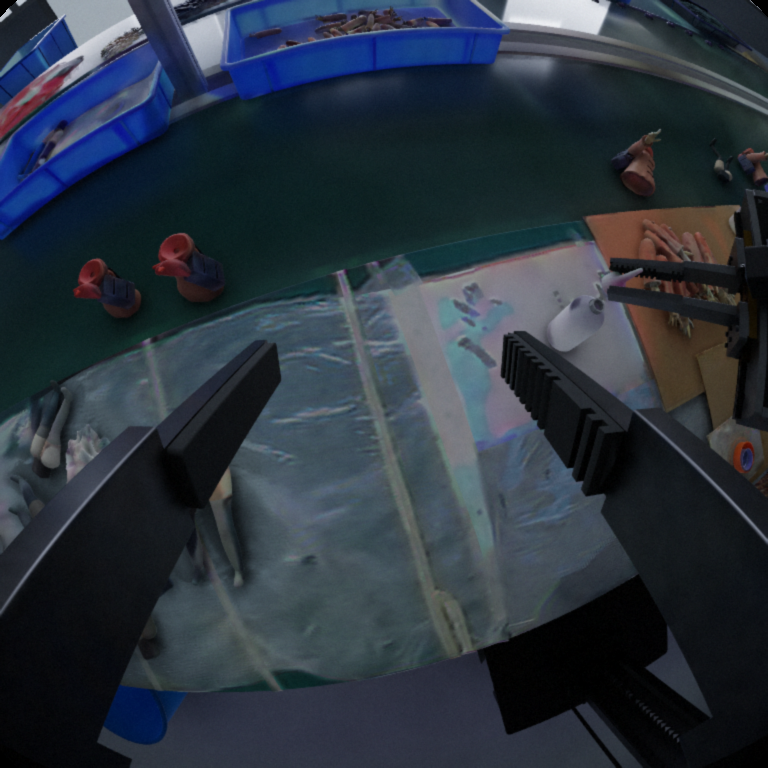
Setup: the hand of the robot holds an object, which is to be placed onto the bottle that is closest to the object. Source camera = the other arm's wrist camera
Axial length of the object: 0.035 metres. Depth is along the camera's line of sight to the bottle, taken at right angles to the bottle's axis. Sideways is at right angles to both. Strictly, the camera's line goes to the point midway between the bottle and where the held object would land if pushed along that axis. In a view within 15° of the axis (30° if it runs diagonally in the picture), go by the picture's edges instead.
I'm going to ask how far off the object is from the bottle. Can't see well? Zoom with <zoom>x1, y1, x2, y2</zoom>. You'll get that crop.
<zoom>560, 250, 660, 350</zoom>
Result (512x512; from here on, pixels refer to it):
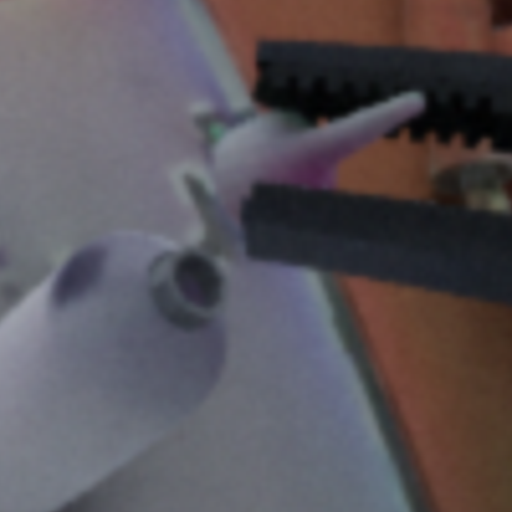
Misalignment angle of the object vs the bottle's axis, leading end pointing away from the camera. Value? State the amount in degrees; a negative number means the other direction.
-9
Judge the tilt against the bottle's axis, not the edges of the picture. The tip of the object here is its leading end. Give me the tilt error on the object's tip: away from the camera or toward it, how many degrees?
Toward the camera, 9°
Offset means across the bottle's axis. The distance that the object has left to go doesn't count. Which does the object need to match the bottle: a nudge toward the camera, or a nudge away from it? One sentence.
It needs a nudge away from the camera.
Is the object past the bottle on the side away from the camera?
No
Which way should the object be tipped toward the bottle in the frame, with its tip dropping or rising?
dropping
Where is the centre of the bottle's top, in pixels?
(199, 281)
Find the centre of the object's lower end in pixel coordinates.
(249, 186)
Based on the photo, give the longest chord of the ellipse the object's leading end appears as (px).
114 px
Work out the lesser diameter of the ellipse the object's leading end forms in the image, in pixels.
65 px
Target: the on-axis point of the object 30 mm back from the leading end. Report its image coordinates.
(394, 114)
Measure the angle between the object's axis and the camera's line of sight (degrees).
52°
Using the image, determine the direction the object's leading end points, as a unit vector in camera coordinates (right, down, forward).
[-0.20, 0.12, 0.97]
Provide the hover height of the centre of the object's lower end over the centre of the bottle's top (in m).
0.0282 m
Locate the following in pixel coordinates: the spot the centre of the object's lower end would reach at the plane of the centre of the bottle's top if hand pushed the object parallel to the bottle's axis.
(158, 256)
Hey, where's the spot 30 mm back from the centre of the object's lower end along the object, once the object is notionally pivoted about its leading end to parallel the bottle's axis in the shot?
(360, 98)
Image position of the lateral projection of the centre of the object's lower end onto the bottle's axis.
(292, 213)
